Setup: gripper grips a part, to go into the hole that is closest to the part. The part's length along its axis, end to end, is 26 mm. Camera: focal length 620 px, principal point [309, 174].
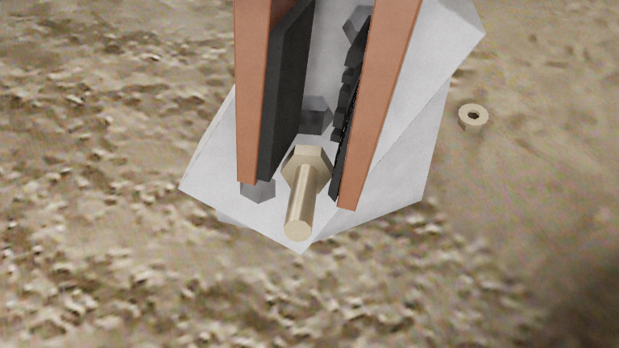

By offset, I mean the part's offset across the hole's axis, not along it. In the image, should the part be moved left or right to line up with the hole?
Left
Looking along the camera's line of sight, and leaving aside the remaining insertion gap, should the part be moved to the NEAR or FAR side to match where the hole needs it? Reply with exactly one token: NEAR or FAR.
FAR
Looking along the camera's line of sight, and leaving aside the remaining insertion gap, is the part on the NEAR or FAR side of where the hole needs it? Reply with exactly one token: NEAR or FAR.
NEAR
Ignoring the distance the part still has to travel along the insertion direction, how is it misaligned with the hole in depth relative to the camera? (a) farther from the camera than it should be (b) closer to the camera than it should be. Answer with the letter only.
b
